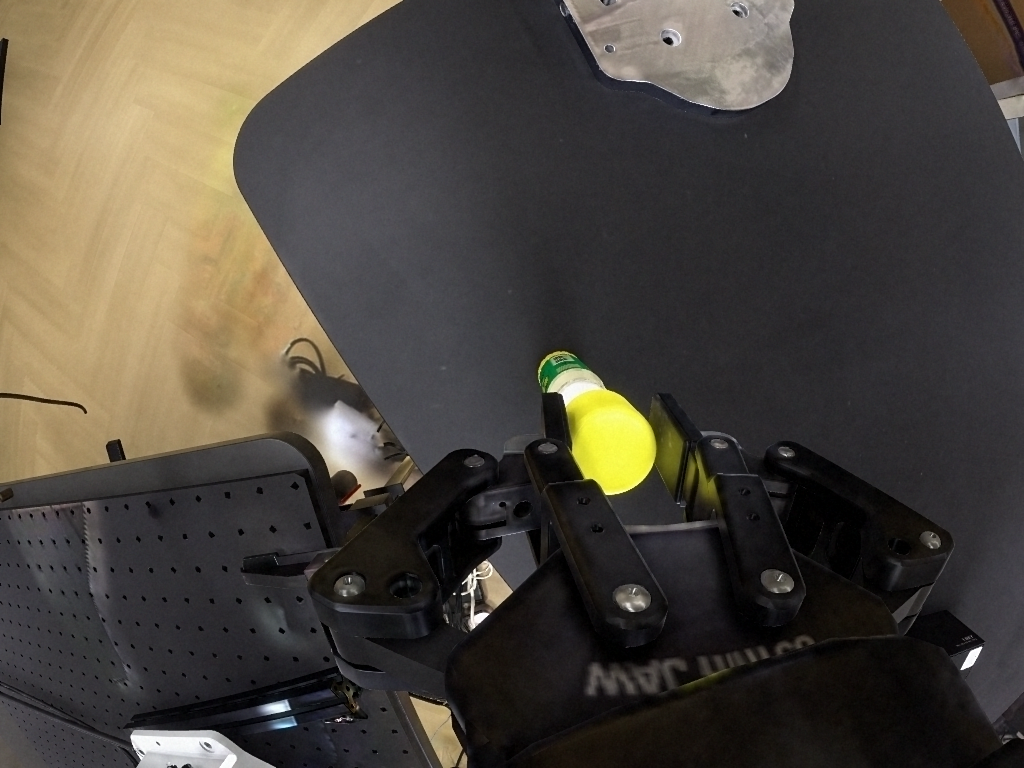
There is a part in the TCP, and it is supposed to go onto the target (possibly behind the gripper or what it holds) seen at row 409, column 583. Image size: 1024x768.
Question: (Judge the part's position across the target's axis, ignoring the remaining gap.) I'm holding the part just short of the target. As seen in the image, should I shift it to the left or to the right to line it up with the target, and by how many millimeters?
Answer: To the left, 1.4 mm

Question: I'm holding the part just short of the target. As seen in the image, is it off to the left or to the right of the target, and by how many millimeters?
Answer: To the right, 1.4 mm

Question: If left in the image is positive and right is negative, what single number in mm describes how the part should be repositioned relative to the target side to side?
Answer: +1.4 mm

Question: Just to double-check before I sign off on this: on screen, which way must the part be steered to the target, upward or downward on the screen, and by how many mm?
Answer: Upward, 1.2 mm

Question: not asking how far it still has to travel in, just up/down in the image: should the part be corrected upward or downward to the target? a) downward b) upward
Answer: b
